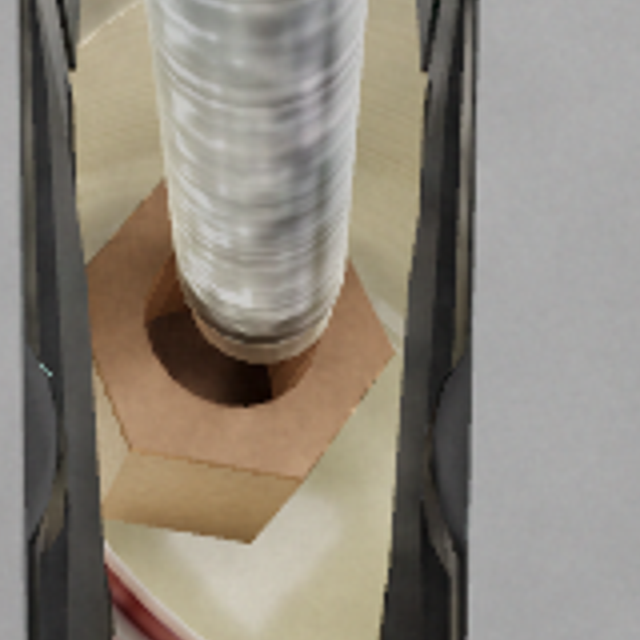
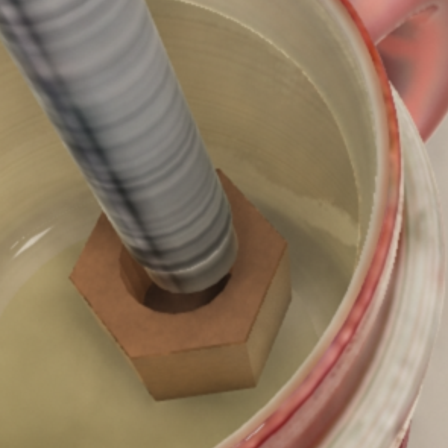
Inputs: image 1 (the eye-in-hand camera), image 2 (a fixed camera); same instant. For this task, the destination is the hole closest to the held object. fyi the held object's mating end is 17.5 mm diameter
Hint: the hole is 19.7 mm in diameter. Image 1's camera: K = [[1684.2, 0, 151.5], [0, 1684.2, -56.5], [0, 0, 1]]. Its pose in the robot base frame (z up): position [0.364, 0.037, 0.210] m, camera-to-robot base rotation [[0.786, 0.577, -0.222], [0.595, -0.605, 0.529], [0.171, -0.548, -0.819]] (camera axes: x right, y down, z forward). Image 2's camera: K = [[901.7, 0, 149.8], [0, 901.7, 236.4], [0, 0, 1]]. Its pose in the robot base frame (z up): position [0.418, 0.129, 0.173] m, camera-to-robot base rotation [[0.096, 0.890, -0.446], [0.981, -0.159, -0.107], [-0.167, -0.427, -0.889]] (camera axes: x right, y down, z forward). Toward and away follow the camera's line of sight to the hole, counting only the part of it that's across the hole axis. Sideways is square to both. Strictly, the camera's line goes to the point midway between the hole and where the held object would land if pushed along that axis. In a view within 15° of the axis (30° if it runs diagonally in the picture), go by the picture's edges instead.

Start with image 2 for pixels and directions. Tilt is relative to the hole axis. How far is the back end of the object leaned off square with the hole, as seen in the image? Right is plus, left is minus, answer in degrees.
-6°
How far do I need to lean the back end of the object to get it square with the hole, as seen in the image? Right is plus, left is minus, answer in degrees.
6°
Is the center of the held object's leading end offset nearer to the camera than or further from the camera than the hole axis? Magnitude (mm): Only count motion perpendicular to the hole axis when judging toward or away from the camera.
nearer, 1.8 mm
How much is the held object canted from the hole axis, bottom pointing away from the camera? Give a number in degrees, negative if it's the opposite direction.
-12
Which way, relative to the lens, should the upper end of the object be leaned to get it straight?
Toward the lens
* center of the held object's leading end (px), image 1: [261, 299]
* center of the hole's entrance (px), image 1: [232, 319]
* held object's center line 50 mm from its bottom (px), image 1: [257, 76]
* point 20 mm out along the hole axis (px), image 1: [273, 247]
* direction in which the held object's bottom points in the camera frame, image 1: [0.06, 0.56, 0.83]
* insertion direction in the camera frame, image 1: [-0.17, 0.55, 0.82]
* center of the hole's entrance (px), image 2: [176, 258]
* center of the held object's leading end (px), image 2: [194, 257]
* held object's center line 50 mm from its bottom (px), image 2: [82, 38]
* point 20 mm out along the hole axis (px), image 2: [157, 204]
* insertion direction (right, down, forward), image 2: [0.17, 0.43, 0.89]
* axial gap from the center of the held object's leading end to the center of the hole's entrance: 2.0 mm
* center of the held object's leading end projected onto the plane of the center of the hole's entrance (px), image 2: [195, 262]
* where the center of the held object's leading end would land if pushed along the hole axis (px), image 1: [257, 306]
